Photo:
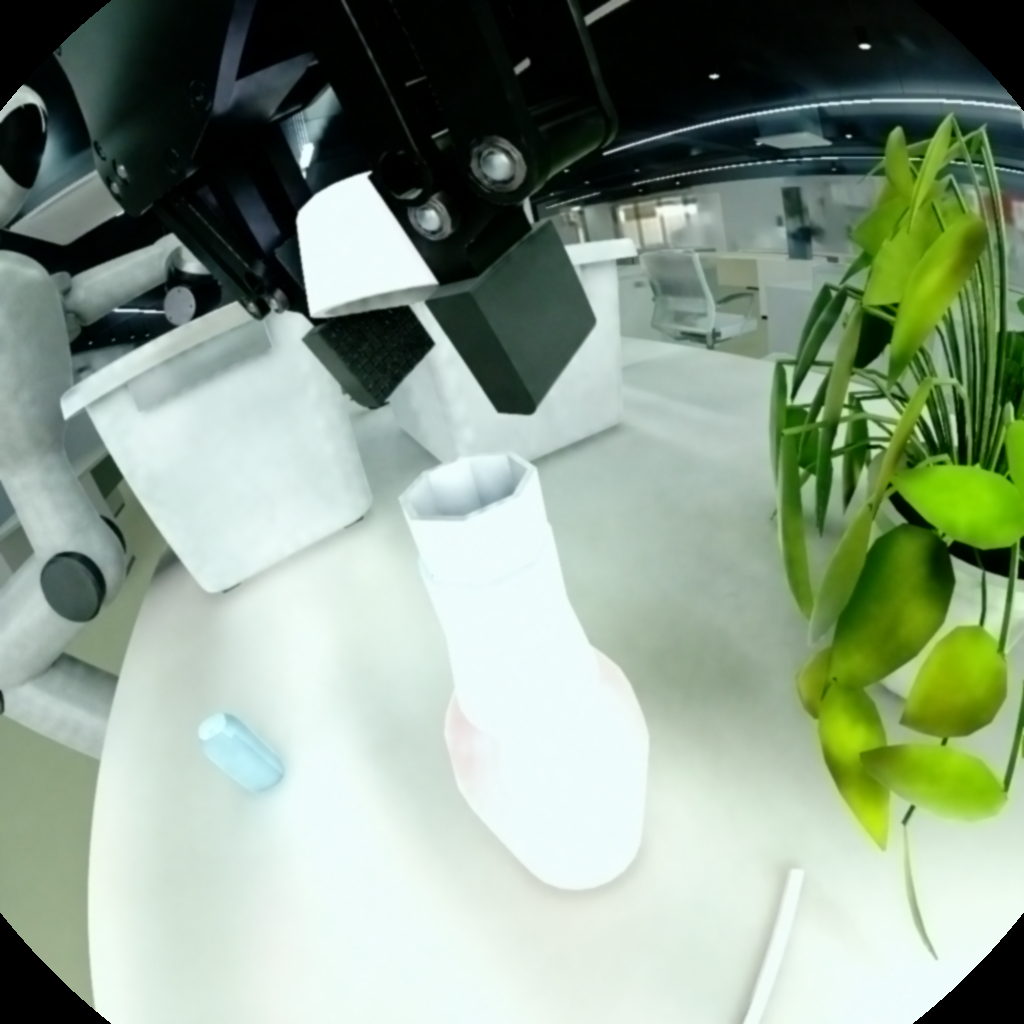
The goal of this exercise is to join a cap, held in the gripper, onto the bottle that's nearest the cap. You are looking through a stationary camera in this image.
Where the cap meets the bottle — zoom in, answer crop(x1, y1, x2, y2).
crop(130, 100, 650, 620)
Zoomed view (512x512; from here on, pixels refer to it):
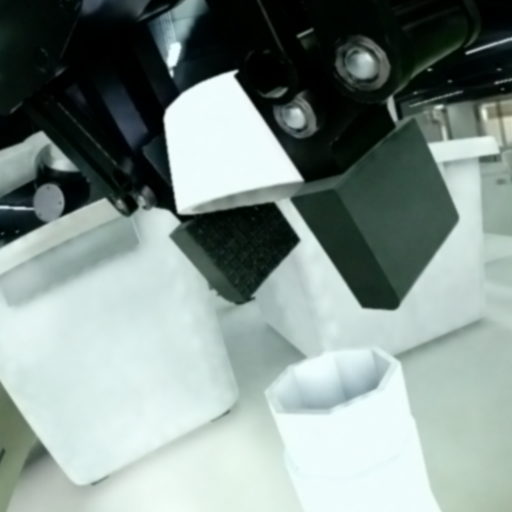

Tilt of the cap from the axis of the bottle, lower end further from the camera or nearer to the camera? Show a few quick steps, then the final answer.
Lower end at [276, 194]
10 mm back along its center line: [267, 132]
If it were straight, that would be at [260, 132]
The difference has a component of 0.8 px further from the camera
At about 0.75 px/mm, that's 0.8 / 0.75 = 1.1 mm
Its back end leans asin(1.1 / 10) = 6° that way, so its lower end points nearer to the camera
Answer: nearer

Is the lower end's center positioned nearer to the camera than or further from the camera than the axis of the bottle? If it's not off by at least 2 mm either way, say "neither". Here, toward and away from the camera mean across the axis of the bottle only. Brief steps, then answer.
Lower end at [276, 194], bottle at [330, 376]
Gap along the axis ≈ 32.3 mm
Pushed straight on, it lands at [328, 377]
Its miss has a component of 0.4 px nearer to the camera
Scale that way ≈ 2.5 px/mm
Offset = 0.4 / 2.5 = 0.2 mm
Answer: neither

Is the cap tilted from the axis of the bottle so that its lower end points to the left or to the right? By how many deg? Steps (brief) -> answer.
Lower end at [276, 194]
10 mm back along its center line: [267, 132]
If it were straight, that would be at [260, 132]
The difference has a component of 7.4 px to the right
At about 6.75 px/mm, that's 7.4 / 6.75 = 1.1 mm
Its back end leans asin(1.1 / 10) = 6° that way, so its lower end points to the left
Answer: 6° left

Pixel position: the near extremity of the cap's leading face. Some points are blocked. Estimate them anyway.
[274, 183]

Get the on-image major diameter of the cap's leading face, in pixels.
200

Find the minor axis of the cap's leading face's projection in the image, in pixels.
18

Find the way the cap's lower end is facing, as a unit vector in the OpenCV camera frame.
[0.12, 0.90, 0.41]
